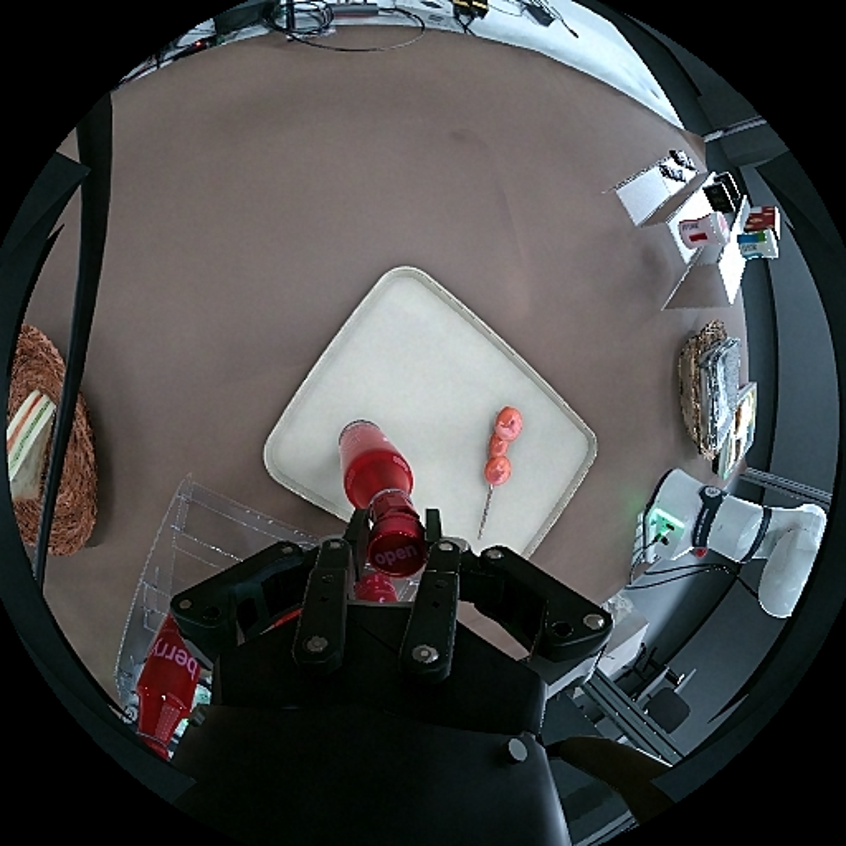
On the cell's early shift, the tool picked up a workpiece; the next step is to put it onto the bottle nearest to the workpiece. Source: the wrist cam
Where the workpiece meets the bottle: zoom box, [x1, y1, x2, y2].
[300, 460, 470, 630]
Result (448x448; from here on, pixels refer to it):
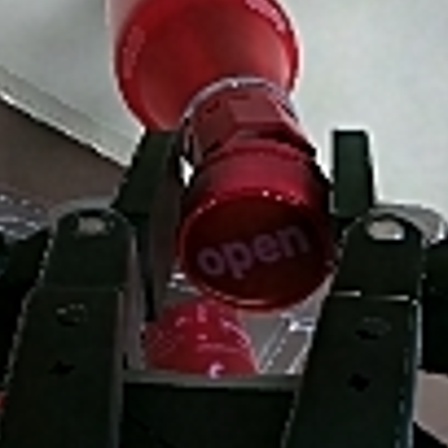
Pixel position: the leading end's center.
(259, 206)
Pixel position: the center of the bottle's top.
(258, 173)
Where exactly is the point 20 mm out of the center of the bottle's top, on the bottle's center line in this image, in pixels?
(283, 226)
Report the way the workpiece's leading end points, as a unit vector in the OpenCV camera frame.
[-0.02, -0.16, 0.99]
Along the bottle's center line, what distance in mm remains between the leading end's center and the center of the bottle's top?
4.3 mm
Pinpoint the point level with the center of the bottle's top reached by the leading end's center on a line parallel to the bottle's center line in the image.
(254, 195)
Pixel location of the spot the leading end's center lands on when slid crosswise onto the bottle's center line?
(263, 184)
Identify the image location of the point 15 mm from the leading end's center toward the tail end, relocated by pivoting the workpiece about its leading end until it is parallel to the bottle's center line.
(277, 247)
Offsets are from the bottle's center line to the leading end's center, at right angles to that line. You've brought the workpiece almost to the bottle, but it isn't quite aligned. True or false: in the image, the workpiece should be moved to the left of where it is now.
False
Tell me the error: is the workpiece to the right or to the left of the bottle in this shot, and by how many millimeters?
To the left, 2.6 millimeters
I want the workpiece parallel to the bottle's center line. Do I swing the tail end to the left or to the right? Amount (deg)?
right, 14°
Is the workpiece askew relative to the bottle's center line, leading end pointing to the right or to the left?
right
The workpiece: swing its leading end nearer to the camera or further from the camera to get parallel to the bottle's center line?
nearer
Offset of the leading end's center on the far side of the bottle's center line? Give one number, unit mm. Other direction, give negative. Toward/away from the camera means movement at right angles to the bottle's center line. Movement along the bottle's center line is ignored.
4.3
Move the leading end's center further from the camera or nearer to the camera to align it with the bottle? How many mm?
nearer, 4.3 mm
